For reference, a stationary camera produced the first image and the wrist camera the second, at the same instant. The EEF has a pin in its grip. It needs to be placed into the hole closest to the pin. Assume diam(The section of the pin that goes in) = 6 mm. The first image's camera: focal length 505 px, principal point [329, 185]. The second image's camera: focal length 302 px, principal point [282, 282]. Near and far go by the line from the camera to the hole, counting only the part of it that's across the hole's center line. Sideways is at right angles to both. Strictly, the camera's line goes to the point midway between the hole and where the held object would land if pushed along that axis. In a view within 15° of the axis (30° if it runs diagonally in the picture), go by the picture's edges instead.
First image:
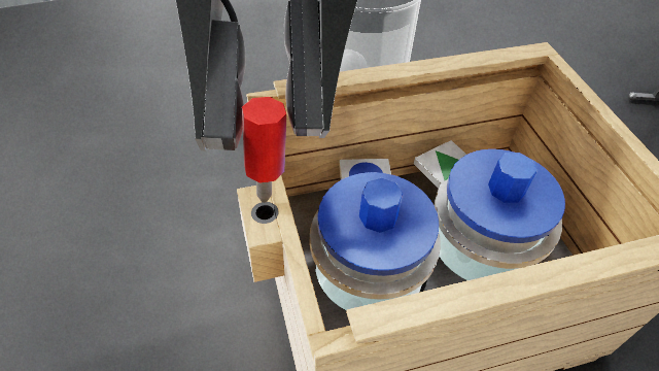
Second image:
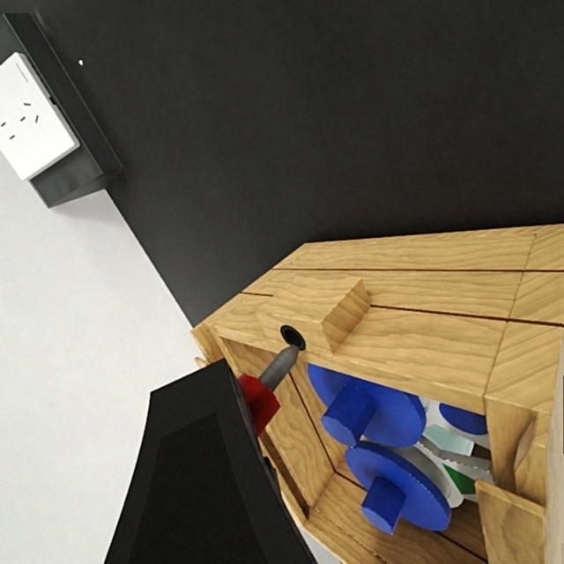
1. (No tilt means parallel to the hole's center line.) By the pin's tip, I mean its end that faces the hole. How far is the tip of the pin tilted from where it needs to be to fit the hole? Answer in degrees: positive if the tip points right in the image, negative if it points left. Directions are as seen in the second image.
-4°
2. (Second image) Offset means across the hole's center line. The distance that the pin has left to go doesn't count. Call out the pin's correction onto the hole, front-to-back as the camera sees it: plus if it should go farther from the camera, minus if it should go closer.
+2.4 mm
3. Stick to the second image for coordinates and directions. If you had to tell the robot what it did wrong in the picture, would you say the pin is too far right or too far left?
I'd say it's too far right.
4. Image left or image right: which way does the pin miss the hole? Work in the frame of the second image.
Image right
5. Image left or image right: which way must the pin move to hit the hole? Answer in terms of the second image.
Image left
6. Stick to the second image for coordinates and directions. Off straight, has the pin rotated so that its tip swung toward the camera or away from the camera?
Toward the camera
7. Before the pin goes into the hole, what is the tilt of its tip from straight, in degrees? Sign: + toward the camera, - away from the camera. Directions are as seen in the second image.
+2°
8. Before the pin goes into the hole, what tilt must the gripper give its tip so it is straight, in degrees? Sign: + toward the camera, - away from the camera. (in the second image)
-2°
